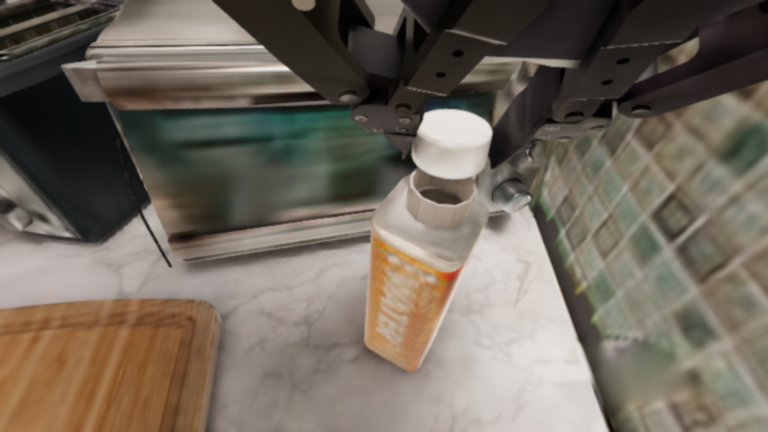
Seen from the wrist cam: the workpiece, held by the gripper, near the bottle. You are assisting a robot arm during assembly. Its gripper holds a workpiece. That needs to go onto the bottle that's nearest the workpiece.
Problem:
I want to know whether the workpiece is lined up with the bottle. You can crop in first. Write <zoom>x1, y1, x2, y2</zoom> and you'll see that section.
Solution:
<zoom>350, 90, 500, 240</zoom>
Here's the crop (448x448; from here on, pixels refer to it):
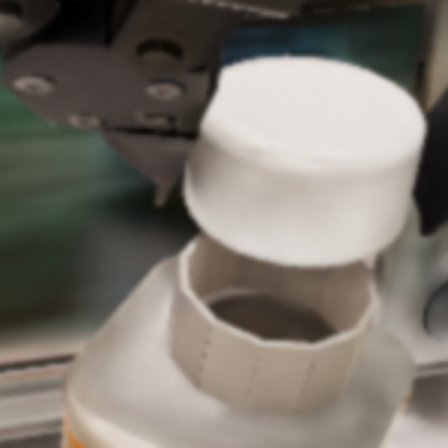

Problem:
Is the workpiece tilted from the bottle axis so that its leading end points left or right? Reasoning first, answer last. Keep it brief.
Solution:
Leading end at (293, 204)
20 mm back along its center line: (310, 109)
If it were straight, that would be at (317, 112)
The difference has a component of 7.1 px left
At about 5.68 px/mm, that's 7.1 / 5.68 = 1.2 mm
Its tail end leans asin(1.2 / 20) = 3° that way, so its leading end points right
Answer: right

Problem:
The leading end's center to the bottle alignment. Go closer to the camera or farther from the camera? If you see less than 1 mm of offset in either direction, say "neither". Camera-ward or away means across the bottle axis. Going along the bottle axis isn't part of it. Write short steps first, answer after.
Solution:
Leading end at (293, 204), bottle at (278, 279)
Gap along the axis ≈ 4.4 mm
Pushed straight on, it lands at (288, 222)
Its miss has a component of 57.3 px farther from the camera
Scale that way ≈ 3.23 px/mm
Offset = 57.3 / 3.23 = 17.7 mm
Answer: closer

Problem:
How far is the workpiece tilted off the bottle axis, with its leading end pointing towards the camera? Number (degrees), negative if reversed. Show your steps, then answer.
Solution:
If it were straight, the workpiece would be seen about 56° from end-on
It's seen about 58° from end-on
Its tail end leans 58 - 56 = 2° farther from the camera, so its leading end points closer to the camera
Answer: +2
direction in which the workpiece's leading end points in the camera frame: [-0.03, 0.74, 0.68]
